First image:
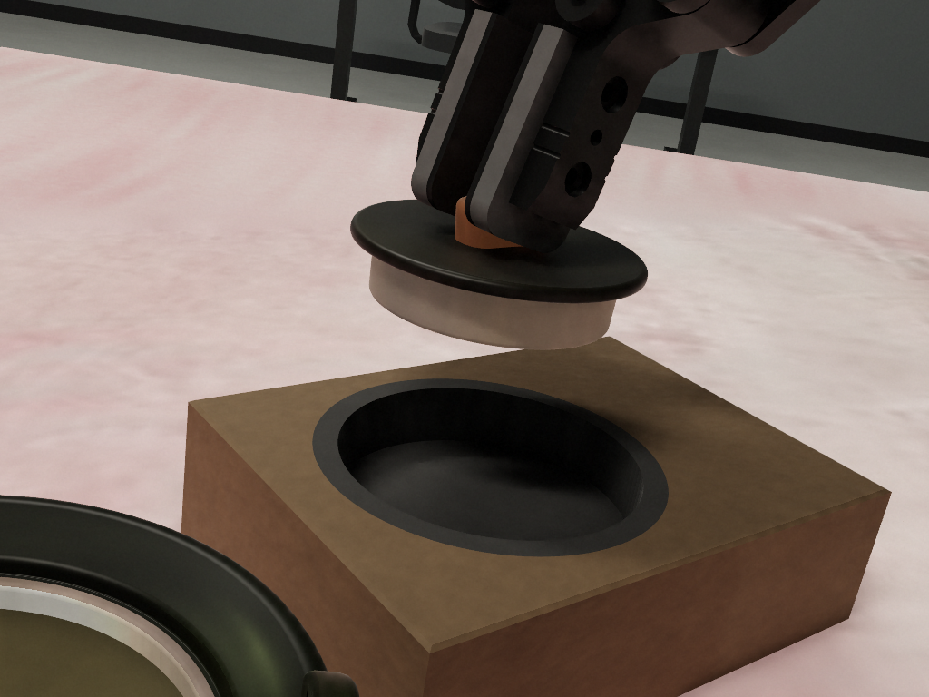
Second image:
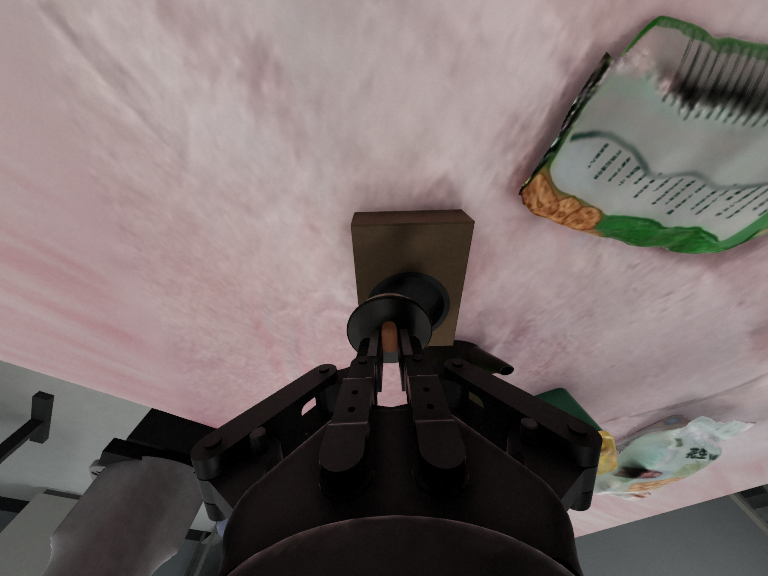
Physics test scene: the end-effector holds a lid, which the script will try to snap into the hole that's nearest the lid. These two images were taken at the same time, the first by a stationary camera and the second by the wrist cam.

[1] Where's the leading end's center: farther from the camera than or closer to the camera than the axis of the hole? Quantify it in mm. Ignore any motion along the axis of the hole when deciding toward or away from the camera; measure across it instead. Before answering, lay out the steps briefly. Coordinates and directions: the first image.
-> The first image: leading end at (489, 304), hole at (491, 454)
The second image: leading end at (389, 321), hole at (408, 308)
Let g be the gap along the axis, d the offset away from the first image's camera, and s the offset to the right in the first image
s ≈ -5.5 mm
In the first image it looks 29.6 mm out along the axis: 0.89 g + 0.46 d + 0.01 s = 29.6
In the second image it looks 6.7 mm out along the axis: 0.61 g - 0.62 d - 0.5 s = 6.7
Solving: g = 24.3 mm, d = 17.5 mm
Final answer: 17.5 mm farther
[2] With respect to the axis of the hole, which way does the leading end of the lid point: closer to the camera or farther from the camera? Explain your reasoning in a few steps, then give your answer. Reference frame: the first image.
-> If it were straight, the lid would be seen about 70° from end-on
It's seen about 72° from end-on
Its rear end leans 72 - 70 = 2° farther from the camera, so its leading end points closer to the camera
Final answer: closer
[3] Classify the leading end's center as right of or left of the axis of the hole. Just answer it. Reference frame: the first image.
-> left
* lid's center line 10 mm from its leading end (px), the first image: (497, 257)
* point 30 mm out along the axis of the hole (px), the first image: (516, 311)
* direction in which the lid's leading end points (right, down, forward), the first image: [-0.16, 0.92, 0.35]
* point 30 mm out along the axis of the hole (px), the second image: (412, 333)
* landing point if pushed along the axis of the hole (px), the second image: (387, 301)
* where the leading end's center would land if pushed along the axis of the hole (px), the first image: (471, 412)
